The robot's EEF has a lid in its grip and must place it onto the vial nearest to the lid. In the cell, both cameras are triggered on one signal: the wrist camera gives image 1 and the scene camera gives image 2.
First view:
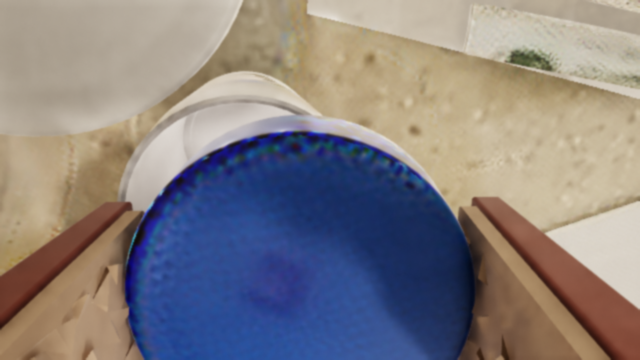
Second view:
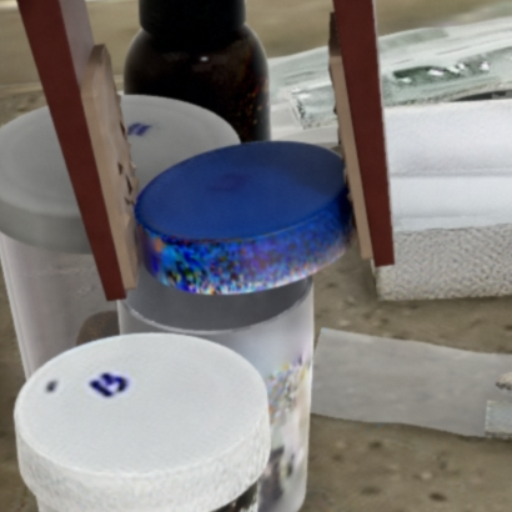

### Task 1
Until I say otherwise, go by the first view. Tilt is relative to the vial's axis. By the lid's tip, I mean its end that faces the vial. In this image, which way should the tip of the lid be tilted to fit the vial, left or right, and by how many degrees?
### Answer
Left, 7.4 degrees
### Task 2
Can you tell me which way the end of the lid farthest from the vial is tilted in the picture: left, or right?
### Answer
Left
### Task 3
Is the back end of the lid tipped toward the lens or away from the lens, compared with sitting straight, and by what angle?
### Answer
Toward the lens, 2.5°
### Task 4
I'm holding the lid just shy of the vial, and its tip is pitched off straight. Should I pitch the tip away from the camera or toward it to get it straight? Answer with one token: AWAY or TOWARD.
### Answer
TOWARD
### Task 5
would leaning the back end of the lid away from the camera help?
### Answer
yes
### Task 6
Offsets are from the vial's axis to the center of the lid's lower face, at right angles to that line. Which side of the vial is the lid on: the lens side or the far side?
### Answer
the far side
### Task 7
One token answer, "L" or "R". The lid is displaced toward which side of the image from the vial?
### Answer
R
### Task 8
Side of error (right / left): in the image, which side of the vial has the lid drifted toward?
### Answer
Right
